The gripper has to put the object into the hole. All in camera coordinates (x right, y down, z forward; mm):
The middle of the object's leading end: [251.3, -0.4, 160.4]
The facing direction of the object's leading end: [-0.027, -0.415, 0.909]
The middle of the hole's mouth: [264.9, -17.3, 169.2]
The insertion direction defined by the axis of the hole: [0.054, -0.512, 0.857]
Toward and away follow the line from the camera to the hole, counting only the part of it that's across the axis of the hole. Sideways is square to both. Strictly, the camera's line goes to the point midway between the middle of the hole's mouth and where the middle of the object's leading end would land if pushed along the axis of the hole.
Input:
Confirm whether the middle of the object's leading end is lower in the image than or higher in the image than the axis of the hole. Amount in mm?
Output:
13.2 mm lower

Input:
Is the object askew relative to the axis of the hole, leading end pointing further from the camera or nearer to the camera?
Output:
nearer

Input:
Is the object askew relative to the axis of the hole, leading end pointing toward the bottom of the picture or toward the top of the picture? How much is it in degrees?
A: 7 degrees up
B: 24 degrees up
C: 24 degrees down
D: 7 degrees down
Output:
D

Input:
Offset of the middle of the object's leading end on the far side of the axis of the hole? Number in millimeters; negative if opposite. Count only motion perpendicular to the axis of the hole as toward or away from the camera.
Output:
-9.2
